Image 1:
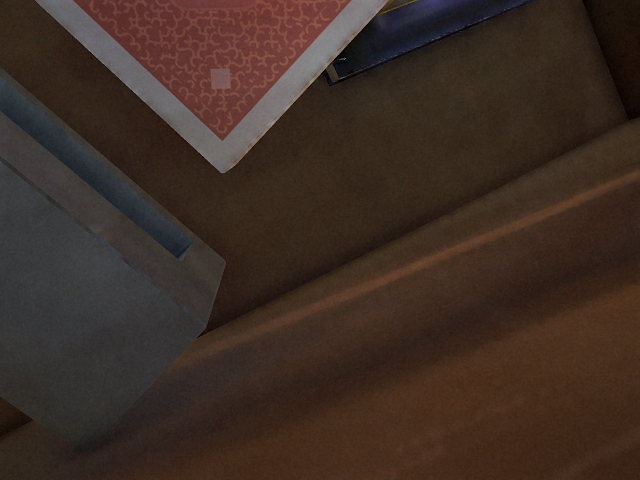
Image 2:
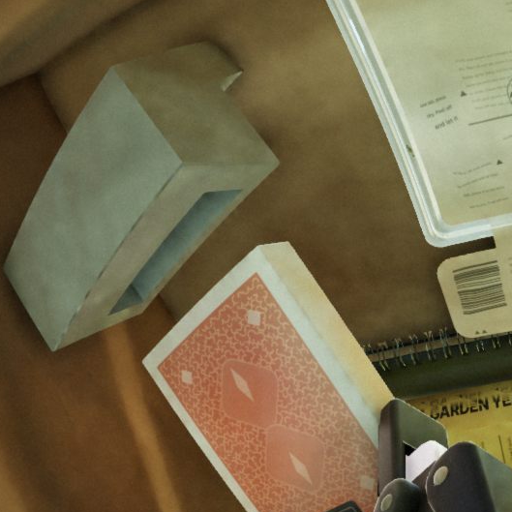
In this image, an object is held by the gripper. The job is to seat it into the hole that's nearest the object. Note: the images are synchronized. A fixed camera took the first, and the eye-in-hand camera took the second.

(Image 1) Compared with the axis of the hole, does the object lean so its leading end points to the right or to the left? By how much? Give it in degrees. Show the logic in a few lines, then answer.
Leading end at (126, 76)
20 mm back along its center line: (181, 13)
If it were straight, that would be at (181, 13)
The difference has a component of 0.2 px to the left
At about 4.68 px/mm, that's 0.2 / 4.68 = 0.0 mm
Its back end leans asin(0.0 / 20) = 0° that way
Final answer: 0°
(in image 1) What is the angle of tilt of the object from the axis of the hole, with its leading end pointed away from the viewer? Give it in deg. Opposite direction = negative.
2
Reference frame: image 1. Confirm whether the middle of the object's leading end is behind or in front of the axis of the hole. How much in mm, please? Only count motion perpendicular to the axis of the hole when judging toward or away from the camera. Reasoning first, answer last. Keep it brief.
Image 1: leading end at (126, 76), hole at (86, 165)
Image 2: leading end at (207, 302), hole at (168, 255)
Let g be the gap along the axis, d the offset away from image 1's camera, and s the offset to the right in image 1
s ≈ -6.2 mm
In image 1 it looks 22.7 mm out along the axis: 0.95 g + 0.3 d + 0.01 s = 22.7
In image 2 it looks 1.6 mm across the axis (right is positive): 0.77 d - 0.63 s = 1.6
Solving: g = 24.9 mm, d = -3.0 mm
Final answer: In front, 3.0 mm
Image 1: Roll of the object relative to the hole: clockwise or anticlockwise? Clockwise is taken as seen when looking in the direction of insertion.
Clockwise
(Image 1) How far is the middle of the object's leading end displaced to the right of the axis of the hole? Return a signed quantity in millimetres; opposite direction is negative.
-6.2
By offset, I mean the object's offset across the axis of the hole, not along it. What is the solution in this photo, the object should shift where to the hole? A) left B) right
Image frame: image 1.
B
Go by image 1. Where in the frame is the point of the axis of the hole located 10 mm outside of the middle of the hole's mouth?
(111, 136)
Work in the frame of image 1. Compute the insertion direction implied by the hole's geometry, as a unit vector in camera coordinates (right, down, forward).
[-0.69, 0.71, 0.12]
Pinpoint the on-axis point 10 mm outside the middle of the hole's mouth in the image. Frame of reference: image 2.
(183, 276)
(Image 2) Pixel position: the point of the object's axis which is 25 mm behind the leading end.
(248, 363)
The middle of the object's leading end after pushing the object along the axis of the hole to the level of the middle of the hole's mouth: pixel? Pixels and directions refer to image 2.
(168, 247)
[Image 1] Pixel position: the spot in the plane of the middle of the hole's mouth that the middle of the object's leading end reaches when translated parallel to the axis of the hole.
(62, 151)
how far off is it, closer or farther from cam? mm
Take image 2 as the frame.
closer, 6.7 mm
